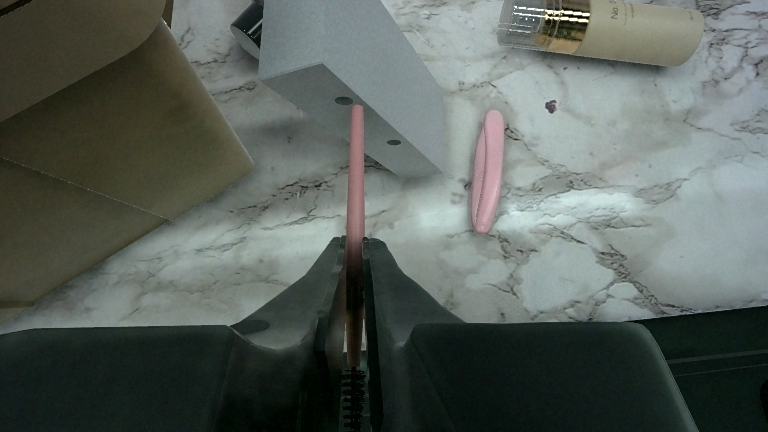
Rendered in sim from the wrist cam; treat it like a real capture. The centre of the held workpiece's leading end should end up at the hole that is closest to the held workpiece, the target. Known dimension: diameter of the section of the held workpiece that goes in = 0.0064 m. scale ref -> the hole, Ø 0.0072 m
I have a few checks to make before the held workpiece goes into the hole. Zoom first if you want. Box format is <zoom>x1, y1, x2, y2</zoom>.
<zoom>290, 60, 420, 190</zoom>
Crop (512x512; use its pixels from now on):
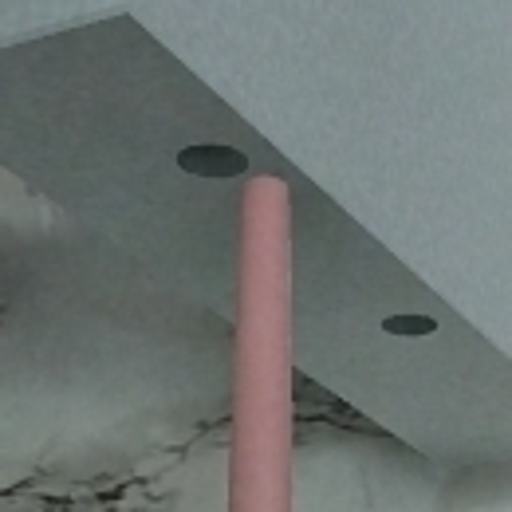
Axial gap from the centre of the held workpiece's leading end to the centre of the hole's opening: 3.0 mm
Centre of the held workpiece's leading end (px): [264, 183]

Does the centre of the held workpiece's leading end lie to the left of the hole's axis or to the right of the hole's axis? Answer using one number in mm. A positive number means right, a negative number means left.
5.2

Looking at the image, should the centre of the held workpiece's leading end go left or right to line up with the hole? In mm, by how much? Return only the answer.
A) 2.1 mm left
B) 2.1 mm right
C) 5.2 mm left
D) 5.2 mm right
C
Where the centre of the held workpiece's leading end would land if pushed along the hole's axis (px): [265, 154]
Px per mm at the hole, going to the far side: 4.8
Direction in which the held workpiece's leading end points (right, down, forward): [0.00, -0.97, 0.22]

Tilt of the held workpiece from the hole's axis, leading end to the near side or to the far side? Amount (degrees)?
1° to the far side
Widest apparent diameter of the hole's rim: 73 px
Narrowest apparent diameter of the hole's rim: 34 px
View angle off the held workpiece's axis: 63°
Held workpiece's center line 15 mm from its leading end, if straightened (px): [260, 326]

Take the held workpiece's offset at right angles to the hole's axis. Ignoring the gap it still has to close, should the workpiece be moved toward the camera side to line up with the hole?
No

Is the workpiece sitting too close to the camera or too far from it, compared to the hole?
Too close
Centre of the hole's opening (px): [212, 161]

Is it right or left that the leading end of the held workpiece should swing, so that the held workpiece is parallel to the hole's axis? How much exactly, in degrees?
1° right
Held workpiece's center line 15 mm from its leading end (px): [262, 326]
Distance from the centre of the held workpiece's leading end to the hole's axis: 5.6 mm
